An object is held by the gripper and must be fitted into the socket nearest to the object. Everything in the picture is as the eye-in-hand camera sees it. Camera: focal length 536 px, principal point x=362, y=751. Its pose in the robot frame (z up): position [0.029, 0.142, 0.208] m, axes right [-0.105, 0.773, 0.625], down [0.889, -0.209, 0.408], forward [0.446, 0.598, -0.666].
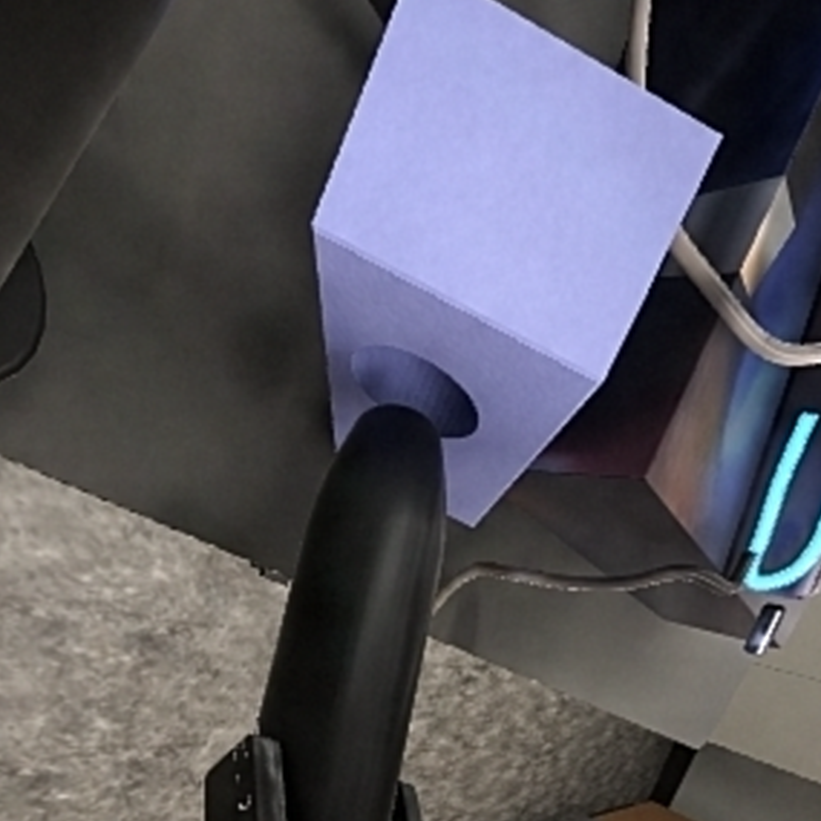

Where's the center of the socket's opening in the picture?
x=414, y=396
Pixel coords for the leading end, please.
x=398, y=434
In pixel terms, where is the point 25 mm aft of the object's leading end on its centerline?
x=380, y=515
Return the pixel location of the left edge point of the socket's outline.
x=351, y=360
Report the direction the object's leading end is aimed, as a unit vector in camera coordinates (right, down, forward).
[0.21, -0.97, 0.13]
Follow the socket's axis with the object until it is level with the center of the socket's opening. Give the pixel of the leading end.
x=411, y=404
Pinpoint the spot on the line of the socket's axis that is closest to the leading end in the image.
x=401, y=427
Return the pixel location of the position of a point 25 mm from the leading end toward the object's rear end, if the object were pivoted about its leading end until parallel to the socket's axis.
x=361, y=519
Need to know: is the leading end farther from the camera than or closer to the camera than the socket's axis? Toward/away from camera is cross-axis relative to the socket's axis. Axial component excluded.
farther
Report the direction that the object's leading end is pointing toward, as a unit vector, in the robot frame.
[-0.82, 0.44, -0.35]
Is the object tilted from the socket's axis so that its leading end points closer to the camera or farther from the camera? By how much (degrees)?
19 degrees farther
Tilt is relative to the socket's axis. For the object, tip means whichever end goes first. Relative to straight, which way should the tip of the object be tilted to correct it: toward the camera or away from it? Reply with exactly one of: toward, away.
toward
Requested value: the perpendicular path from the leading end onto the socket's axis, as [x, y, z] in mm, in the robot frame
[-1.3, -2.9, 4.0]
